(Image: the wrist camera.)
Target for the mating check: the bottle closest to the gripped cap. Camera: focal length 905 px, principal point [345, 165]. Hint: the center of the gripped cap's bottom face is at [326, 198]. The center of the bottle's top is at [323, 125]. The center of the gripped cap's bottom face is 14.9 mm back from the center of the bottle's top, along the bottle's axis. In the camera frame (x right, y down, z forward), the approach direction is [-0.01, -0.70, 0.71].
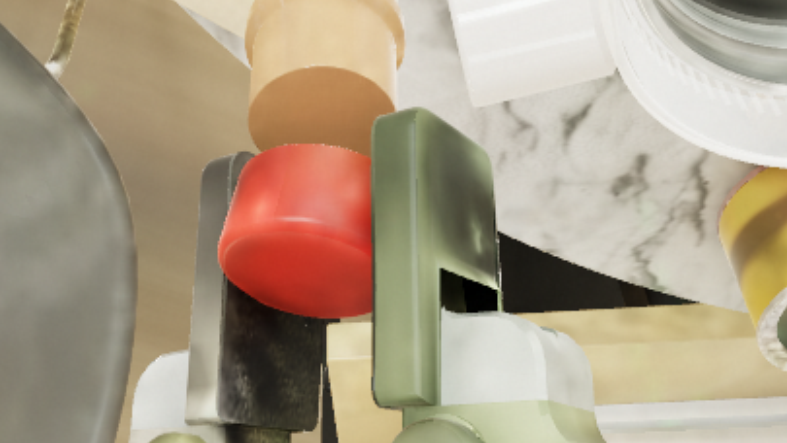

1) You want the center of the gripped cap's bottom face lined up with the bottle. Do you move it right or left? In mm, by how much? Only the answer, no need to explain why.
left, 0.5 mm

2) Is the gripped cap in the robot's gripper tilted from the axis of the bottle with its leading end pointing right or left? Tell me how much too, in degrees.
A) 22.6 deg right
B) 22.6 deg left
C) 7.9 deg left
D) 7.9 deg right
D

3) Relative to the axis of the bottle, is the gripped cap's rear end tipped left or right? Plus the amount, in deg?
left, 7.9 deg

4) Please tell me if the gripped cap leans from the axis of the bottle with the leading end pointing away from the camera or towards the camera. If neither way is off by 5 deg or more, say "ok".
towards

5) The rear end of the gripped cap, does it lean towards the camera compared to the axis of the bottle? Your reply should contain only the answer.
no
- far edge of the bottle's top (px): [322, 178]
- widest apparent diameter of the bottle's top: 150 px
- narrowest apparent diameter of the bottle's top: 111 px
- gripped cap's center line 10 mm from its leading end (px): [315, 262]
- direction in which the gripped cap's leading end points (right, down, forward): [0.13, -0.81, 0.57]
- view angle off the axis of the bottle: 42.3 deg
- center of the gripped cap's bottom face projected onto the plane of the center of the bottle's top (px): [326, 125]
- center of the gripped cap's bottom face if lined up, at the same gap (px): [322, 198]
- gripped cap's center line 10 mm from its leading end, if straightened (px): [325, 255]
